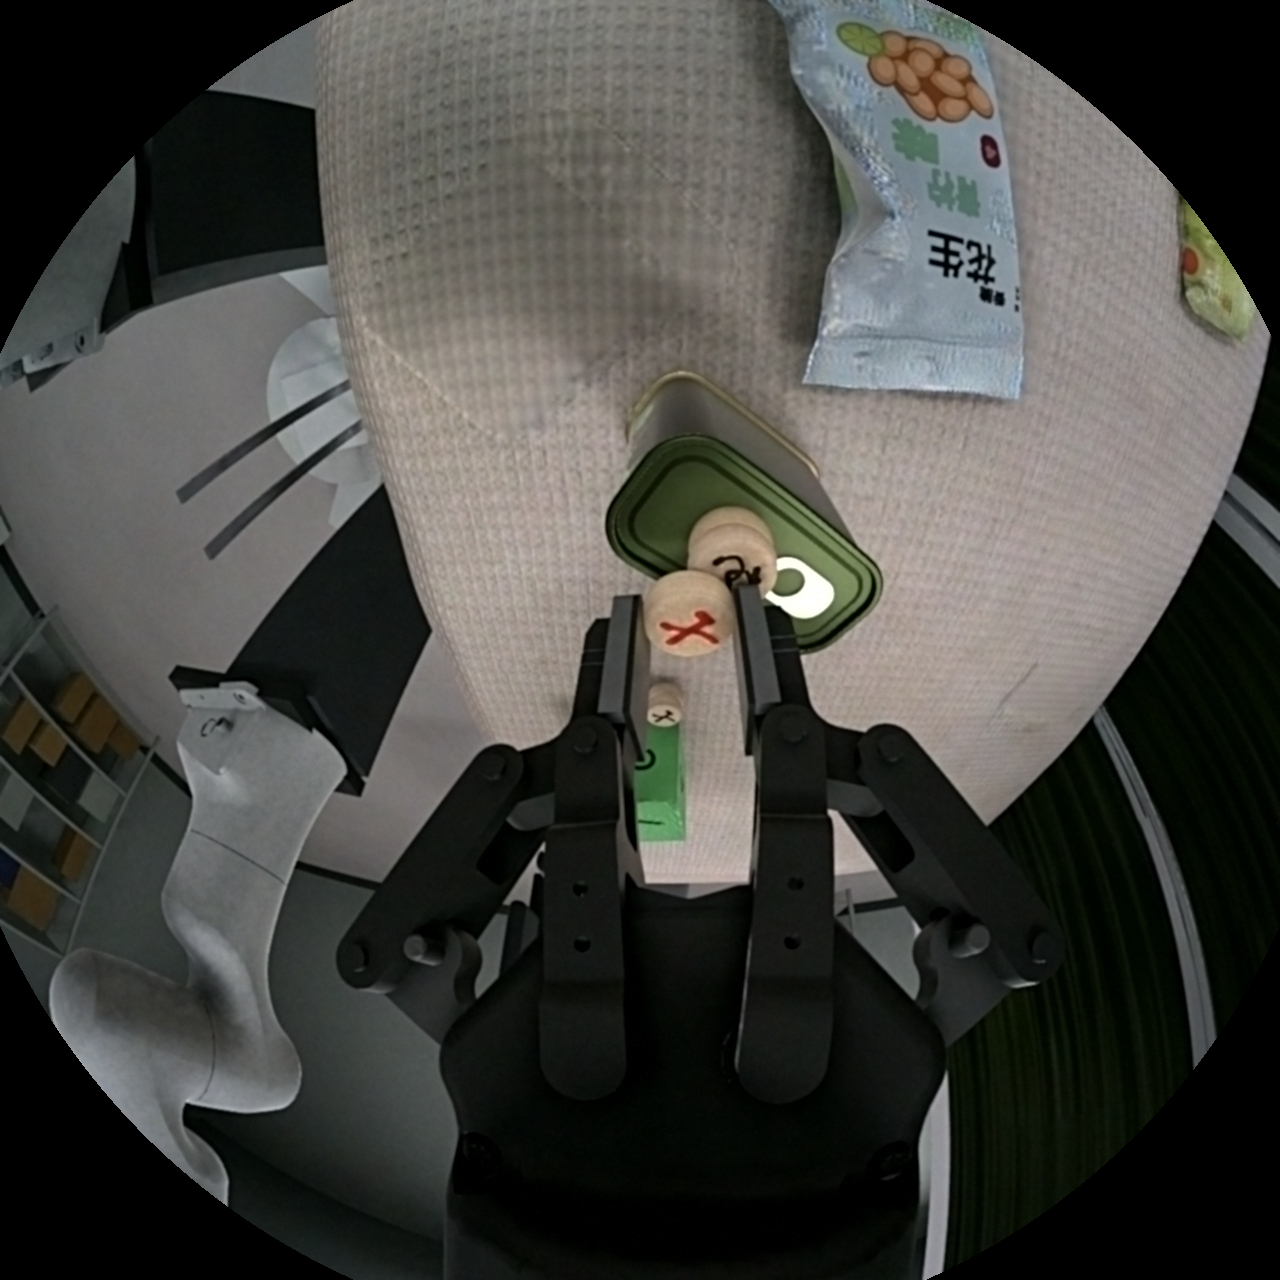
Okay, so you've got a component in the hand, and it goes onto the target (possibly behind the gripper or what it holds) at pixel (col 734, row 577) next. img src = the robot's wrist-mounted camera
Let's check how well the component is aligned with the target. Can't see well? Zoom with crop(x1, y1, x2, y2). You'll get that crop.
crop(550, 420, 820, 690)
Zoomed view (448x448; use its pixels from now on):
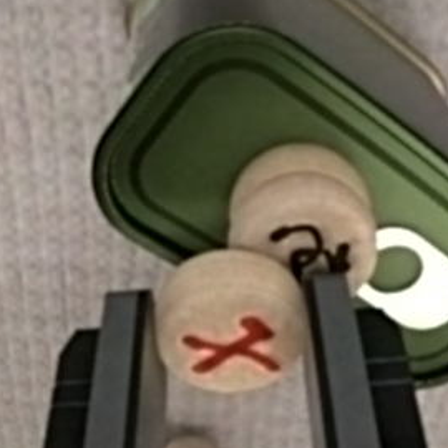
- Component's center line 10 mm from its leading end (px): (231, 345)
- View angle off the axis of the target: 37°
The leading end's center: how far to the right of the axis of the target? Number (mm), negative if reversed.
-13.2
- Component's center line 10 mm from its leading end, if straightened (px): (231, 341)
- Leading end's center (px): (229, 301)
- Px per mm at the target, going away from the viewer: 5.0
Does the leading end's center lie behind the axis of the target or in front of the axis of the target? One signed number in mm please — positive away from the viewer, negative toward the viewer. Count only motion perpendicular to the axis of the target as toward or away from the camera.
4.8
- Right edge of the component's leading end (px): (301, 293)
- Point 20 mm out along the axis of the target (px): (321, 345)
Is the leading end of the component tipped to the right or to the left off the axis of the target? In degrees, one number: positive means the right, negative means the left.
1
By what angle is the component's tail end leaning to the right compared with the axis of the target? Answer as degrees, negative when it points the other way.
-1
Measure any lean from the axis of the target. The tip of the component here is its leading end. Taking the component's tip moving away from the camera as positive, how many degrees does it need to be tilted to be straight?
5°
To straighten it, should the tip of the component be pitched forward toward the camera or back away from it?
The tip should be pitched back away from the camera.
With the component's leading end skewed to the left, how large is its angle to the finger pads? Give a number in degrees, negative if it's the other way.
0
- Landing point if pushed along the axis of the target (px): (229, 294)
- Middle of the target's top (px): (306, 262)
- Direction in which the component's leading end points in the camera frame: [0.04, -0.75, 0.66]
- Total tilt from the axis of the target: 5°
